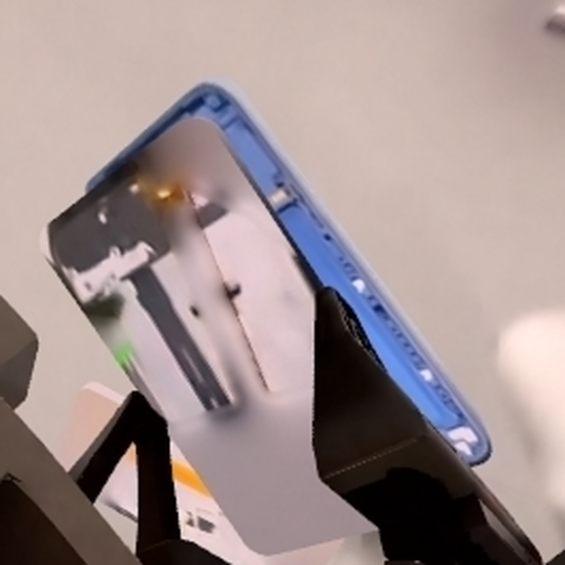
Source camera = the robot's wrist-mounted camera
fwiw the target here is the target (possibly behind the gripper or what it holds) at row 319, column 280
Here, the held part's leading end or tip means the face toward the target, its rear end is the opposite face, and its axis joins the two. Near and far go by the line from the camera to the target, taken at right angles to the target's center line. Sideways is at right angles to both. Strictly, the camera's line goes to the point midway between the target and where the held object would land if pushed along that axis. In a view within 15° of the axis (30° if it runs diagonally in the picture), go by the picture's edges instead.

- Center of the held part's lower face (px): (242, 361)
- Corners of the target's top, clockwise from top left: (76, 192), (210, 62), (503, 458), (331, 508)
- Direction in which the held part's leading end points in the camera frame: [0.22, -0.31, 0.92]
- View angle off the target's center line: 34 degrees
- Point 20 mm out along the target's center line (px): (264, 346)
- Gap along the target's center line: 0.035 m
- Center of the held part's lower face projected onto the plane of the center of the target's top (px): (272, 311)
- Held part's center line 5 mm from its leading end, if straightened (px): (236, 370)

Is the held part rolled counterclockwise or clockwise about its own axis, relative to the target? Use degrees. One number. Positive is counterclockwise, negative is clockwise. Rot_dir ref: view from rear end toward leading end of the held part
-4

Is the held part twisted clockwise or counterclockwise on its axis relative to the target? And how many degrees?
4 degrees clockwise

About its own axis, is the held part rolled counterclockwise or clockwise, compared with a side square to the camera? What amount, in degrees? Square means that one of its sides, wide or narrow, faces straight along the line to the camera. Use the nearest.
34 degrees clockwise

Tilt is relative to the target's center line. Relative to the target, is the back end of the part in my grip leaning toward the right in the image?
Yes

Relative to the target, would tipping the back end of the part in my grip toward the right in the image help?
No

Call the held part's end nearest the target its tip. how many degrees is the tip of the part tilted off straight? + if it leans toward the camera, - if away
-10°

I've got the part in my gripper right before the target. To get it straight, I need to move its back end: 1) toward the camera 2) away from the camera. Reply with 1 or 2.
2

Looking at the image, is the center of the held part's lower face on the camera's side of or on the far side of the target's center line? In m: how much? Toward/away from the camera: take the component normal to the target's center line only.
0.001 m to the camera's side
